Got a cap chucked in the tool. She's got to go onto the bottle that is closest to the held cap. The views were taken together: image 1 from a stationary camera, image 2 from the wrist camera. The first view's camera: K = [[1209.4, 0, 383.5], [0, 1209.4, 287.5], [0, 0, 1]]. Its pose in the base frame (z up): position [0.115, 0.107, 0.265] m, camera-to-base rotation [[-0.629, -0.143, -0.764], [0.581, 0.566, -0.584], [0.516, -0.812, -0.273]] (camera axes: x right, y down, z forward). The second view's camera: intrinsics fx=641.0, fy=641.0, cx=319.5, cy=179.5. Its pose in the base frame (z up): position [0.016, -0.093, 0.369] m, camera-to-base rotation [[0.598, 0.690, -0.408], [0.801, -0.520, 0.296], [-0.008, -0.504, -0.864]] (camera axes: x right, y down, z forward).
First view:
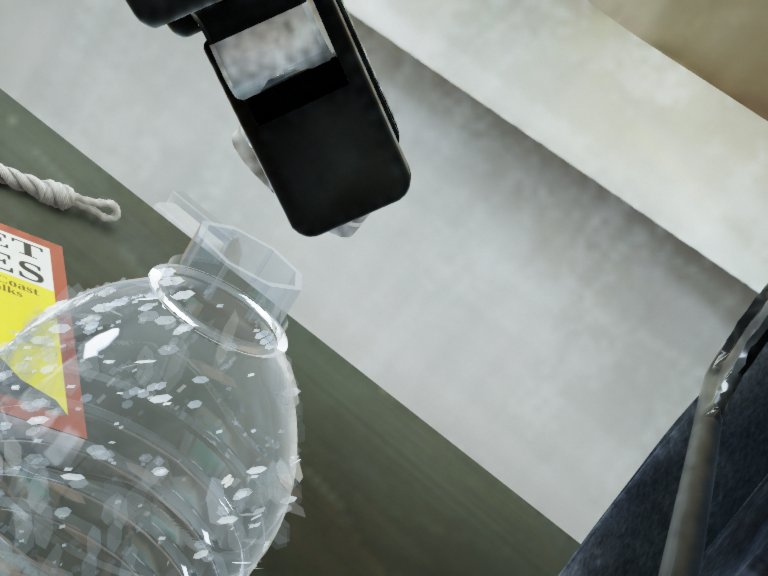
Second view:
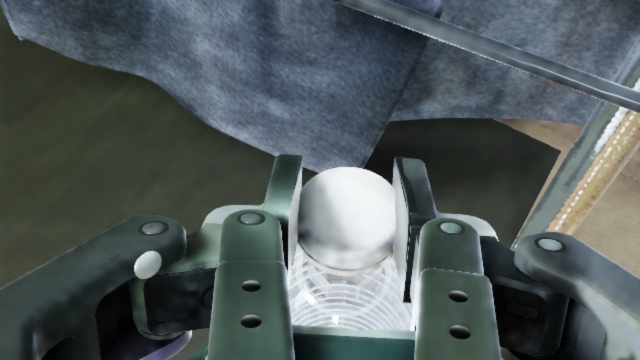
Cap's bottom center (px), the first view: [292, 185]
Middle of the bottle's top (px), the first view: [251, 255]
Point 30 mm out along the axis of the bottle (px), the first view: [332, 118]
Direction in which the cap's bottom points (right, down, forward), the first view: [-0.65, 0.73, 0.24]
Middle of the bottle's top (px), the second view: [344, 254]
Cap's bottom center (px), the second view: [347, 231]
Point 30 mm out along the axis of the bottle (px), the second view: [347, 206]
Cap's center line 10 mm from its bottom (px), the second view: [348, 209]
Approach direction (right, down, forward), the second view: [0.01, 0.50, 0.86]
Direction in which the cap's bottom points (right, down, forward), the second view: [0.00, 0.63, 0.77]
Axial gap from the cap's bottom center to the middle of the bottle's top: 1.55 cm
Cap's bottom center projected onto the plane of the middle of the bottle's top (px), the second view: [345, 254]
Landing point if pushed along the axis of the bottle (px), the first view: [251, 255]
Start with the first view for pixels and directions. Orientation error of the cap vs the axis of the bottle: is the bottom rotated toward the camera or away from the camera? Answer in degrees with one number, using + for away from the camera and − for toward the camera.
-1
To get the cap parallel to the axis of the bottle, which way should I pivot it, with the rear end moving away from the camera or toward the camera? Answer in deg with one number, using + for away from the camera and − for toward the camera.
-1
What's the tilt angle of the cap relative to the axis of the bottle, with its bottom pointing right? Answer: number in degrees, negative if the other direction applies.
-9
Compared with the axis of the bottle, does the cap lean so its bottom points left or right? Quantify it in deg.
Left, 9 deg
